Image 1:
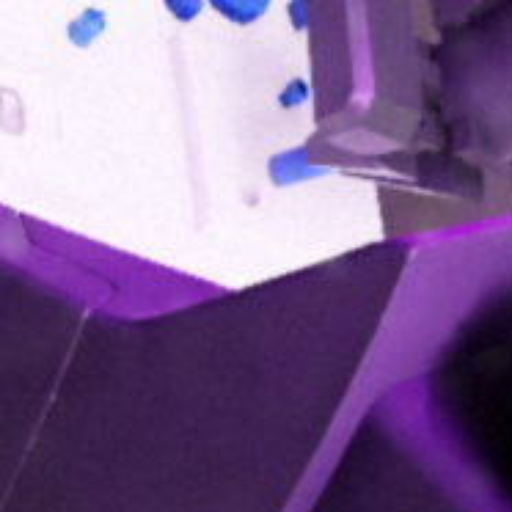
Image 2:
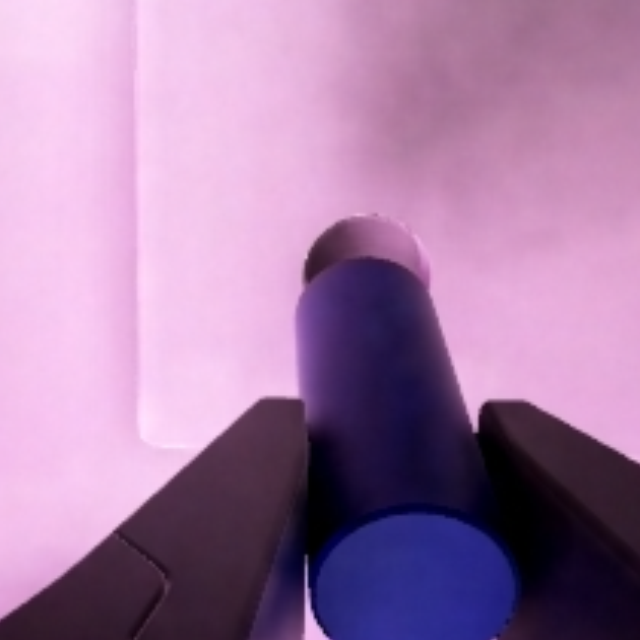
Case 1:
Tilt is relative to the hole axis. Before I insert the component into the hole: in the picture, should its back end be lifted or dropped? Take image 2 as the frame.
Lifted
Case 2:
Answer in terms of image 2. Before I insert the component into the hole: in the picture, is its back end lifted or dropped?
Dropped
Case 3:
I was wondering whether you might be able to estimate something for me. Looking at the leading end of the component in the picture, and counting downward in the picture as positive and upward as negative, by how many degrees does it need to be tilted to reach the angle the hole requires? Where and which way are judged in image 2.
+13.9°
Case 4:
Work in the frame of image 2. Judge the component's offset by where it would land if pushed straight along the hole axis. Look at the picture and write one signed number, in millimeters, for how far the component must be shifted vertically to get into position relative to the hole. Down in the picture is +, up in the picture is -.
-1 mm
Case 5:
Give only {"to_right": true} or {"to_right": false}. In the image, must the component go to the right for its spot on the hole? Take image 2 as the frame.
{"to_right": true}
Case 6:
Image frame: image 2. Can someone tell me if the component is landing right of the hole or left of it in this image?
It's landing left of it.
